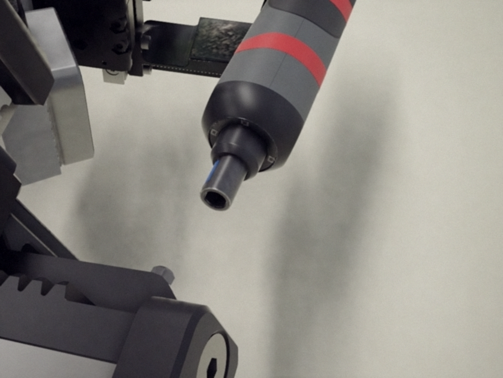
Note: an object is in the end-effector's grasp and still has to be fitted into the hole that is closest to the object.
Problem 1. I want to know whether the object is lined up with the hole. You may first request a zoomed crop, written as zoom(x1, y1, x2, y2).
zoom(80, 140, 260, 320)
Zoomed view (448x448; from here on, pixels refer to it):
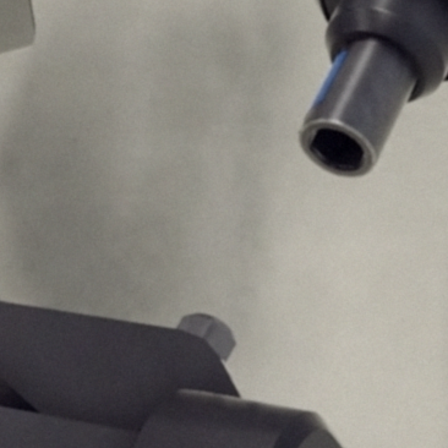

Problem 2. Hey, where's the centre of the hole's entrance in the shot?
(336,150)

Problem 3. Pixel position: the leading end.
(211,329)

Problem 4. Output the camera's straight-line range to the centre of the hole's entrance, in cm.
19.4 cm

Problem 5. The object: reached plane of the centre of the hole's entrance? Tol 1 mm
no

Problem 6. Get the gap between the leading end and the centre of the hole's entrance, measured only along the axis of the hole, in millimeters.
32.5

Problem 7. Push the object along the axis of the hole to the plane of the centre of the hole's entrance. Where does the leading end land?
(323,114)

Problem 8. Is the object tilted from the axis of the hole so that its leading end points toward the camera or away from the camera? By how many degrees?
2.6° away

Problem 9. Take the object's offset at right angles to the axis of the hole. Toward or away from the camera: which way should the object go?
Away from the camera

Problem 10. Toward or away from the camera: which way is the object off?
Toward the camera
